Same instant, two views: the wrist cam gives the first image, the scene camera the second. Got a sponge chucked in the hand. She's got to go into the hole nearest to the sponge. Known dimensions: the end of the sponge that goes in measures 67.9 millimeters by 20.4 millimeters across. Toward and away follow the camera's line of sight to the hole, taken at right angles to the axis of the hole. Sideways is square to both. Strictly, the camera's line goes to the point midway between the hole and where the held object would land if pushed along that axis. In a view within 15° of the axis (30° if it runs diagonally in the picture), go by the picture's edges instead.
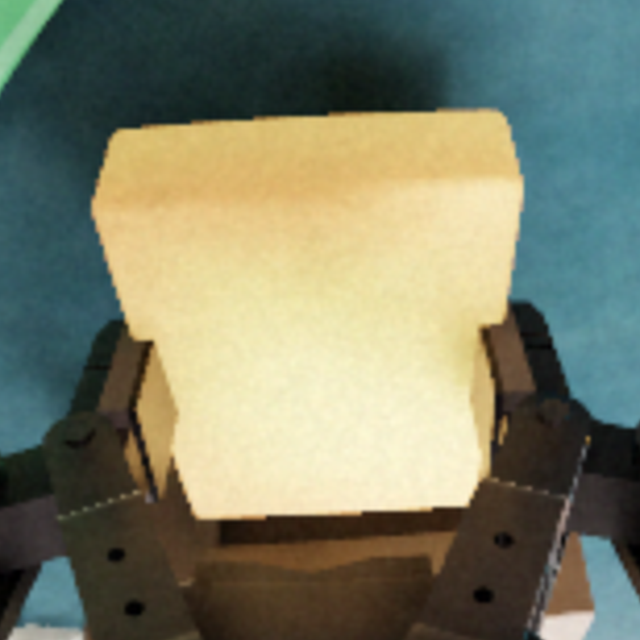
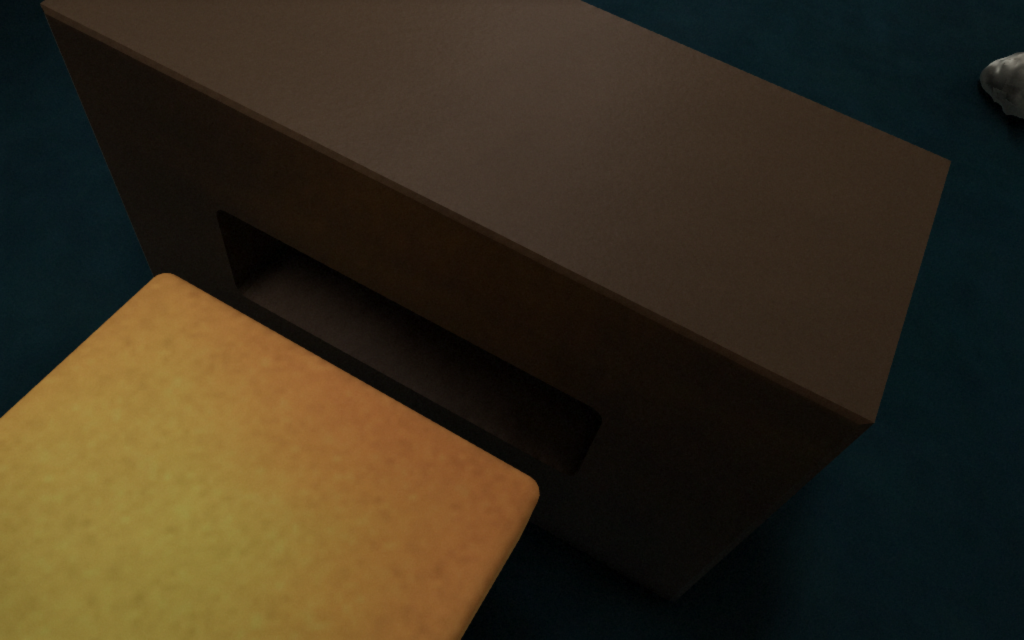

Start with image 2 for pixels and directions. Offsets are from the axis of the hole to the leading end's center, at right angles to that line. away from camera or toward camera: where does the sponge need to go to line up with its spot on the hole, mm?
away from camera, 2.1 mm

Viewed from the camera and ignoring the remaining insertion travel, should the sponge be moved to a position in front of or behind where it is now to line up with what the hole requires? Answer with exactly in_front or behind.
behind

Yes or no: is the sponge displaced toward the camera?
Yes

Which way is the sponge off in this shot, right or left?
It's off to the left.

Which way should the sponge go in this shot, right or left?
It should go right.
